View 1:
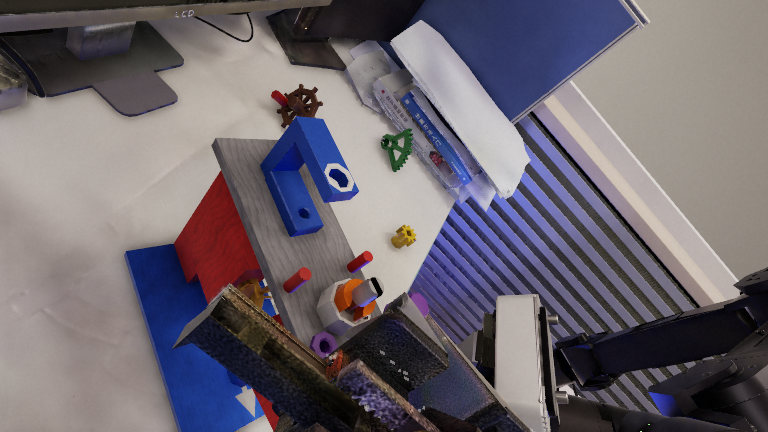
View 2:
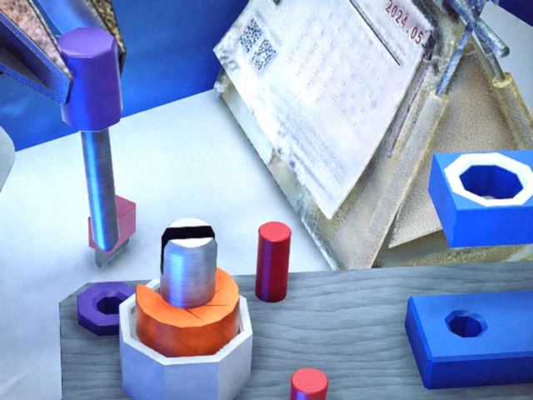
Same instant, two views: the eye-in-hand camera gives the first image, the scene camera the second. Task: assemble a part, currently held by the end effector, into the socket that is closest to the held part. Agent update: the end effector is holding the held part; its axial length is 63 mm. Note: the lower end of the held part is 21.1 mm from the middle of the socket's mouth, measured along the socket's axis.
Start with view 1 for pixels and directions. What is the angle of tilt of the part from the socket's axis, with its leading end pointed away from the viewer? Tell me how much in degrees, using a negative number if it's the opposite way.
-1

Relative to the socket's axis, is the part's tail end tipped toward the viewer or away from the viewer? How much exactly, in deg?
Away, 1°

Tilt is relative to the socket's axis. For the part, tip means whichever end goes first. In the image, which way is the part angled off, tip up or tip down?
Tip up

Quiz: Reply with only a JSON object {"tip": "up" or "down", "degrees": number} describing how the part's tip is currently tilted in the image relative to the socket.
{"tip": "up", "degrees": 4}

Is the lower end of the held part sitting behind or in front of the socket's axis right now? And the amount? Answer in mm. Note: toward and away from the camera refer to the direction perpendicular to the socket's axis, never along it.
Behind, 2.3 mm

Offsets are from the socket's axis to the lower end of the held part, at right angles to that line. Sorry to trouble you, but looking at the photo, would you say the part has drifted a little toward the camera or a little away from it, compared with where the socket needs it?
away
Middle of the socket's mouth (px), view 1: (325, 345)
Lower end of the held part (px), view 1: (347, 335)
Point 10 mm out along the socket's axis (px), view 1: (334, 341)
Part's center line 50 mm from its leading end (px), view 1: (402, 312)
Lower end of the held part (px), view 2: (107, 247)
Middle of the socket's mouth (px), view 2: (110, 302)
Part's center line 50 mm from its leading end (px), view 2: (89, 87)
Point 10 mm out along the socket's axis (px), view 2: (110, 274)
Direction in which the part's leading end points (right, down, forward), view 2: [0.02, 0.79, 0.61]
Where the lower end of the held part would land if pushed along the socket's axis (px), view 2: (108, 308)
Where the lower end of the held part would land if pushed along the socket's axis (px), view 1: (328, 345)

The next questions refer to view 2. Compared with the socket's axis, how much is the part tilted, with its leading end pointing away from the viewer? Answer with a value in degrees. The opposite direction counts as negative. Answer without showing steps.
+1

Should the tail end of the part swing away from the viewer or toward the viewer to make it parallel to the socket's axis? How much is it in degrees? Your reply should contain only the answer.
Away, 1°

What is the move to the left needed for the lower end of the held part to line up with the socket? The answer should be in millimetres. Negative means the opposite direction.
-0.5
